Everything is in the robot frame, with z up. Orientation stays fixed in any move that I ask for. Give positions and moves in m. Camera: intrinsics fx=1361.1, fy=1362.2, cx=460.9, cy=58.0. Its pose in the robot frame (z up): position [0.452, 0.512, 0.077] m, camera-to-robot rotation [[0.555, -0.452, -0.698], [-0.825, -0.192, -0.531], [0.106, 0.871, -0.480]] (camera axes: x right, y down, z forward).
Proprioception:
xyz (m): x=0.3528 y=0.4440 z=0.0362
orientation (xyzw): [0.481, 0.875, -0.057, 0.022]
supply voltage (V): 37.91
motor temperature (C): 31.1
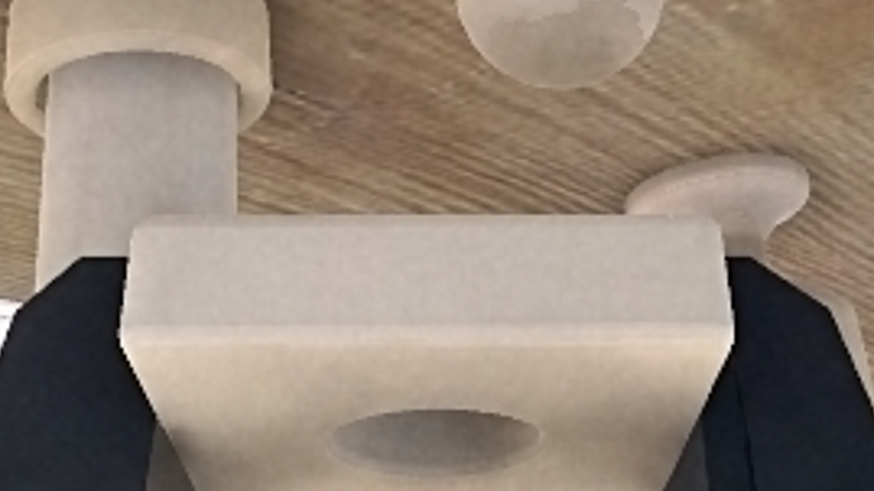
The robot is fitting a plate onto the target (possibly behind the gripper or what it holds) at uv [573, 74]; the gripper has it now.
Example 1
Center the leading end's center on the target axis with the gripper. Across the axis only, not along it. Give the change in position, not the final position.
x=0.0118 y=-0.0106 z=0.0000
